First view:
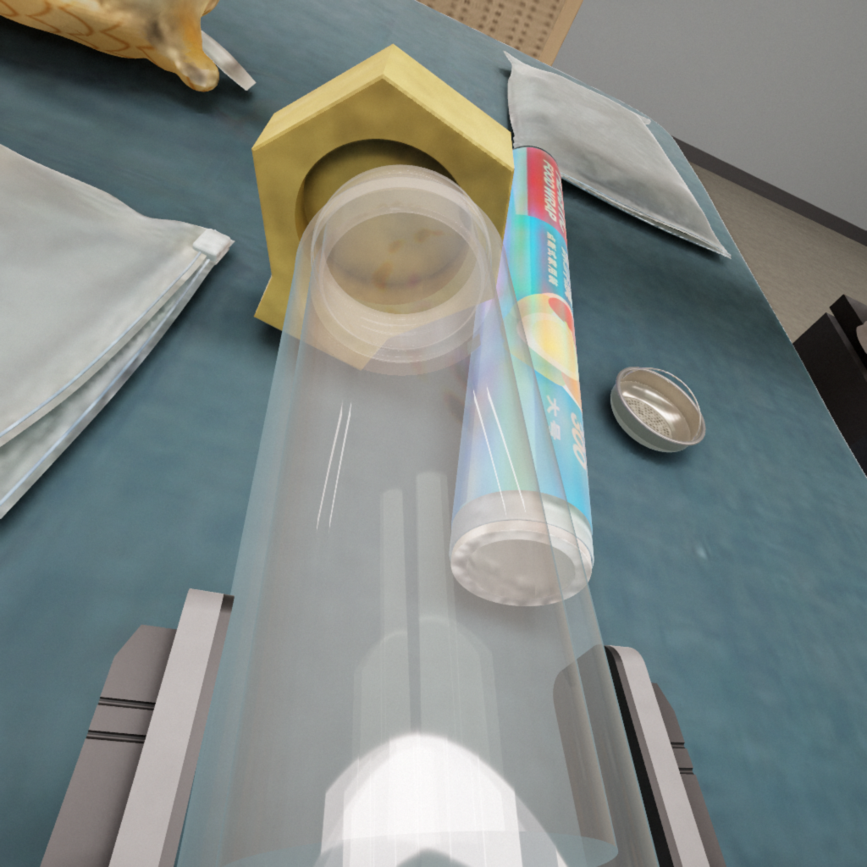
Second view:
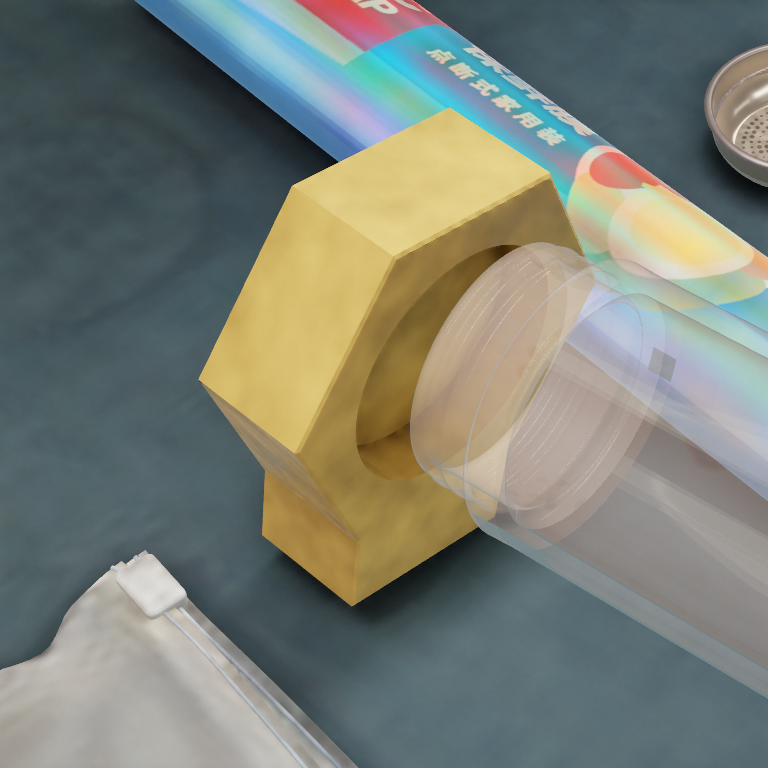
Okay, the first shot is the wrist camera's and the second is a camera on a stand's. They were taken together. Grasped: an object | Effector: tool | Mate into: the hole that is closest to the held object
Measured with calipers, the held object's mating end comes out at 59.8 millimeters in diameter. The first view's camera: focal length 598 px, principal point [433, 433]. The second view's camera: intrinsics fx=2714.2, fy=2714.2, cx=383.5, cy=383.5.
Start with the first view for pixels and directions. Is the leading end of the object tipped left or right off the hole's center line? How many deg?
Left, 6°
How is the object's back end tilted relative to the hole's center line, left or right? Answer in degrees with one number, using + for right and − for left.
6
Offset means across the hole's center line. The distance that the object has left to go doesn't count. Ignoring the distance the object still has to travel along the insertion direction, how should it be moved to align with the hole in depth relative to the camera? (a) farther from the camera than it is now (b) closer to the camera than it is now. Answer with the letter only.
b
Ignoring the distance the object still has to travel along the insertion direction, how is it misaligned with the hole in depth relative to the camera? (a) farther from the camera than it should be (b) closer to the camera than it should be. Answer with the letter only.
a
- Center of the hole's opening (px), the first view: [383, 230]
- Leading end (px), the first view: [401, 248]
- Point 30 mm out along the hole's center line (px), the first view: [373, 278]
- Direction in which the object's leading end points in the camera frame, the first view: [-0.05, -0.73, 0.68]
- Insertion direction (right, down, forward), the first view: [0.05, -0.73, 0.68]
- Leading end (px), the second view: [492, 359]
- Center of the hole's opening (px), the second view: [454, 364]
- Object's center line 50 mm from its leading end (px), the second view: [674, 461]
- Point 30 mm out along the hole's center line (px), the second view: [553, 434]
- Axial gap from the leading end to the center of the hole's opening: 4.2 mm
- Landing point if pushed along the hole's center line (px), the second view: [478, 350]
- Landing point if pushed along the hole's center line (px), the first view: [402, 242]
